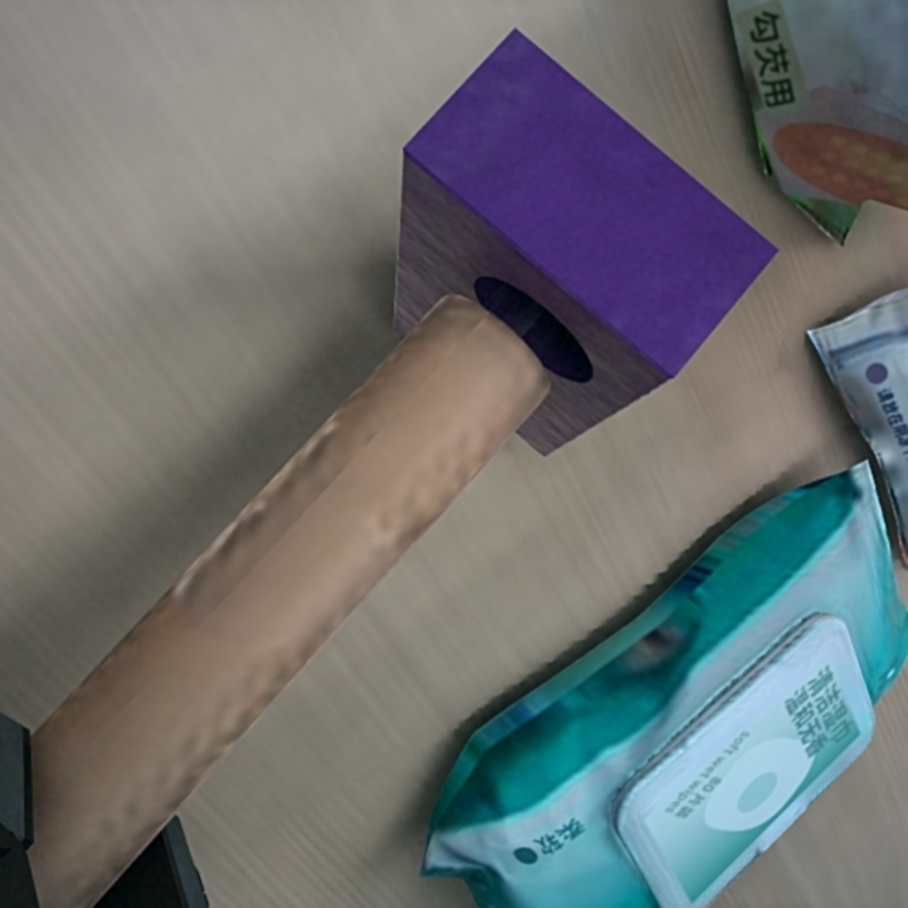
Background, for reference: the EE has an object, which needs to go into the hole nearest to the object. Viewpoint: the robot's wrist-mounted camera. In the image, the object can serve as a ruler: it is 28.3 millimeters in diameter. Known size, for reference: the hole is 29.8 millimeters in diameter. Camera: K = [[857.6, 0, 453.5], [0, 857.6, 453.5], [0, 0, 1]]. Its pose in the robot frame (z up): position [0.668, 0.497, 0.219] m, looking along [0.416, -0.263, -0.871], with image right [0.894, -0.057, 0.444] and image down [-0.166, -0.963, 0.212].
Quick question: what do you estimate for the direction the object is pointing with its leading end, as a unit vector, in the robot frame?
[0.78, 0.63, 0.00]

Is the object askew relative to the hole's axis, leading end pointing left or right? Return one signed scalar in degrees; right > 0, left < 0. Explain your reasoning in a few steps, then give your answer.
Leading end at [498, 343]
50 mm back along its center line: [325, 532]
If it were straight, that would be at [330, 536]
The difference has a component of 6.3 px left
At about 5.29 px/mm, that's 6.3 / 5.29 = 1.2 mm
Its tail end leans asin(1.2 / 50) = 1° that way, so its leading end points right
Answer: 1

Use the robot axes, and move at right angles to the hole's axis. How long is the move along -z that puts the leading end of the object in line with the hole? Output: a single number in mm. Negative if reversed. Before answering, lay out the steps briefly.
Move right ≈ 3.5 mm, along [0.58, -0.68, 0.44]
Move to the far side ≈ -2.9 mm, along [0.29, -0.34, -0.90]
z: 3.5 × 0.44 + -2.9 × -0.9 = 4.2 mm
Answer: -4.2

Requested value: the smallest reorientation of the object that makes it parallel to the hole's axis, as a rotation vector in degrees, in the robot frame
[0, 0, 1]

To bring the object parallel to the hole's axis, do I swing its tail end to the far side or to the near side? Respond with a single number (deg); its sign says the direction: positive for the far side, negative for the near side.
0

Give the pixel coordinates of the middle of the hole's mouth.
[532, 331]

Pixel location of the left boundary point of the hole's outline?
[474, 280]

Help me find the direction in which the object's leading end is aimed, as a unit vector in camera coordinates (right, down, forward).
[0.66, -0.73, 0.15]

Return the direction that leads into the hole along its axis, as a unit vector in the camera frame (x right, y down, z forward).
[0.64, -0.75, 0.15]

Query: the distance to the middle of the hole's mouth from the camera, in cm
17.0 cm

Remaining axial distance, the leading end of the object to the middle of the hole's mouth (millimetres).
5.6 mm

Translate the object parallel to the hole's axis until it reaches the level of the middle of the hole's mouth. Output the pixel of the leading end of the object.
[516, 322]

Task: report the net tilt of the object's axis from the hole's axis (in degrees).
1
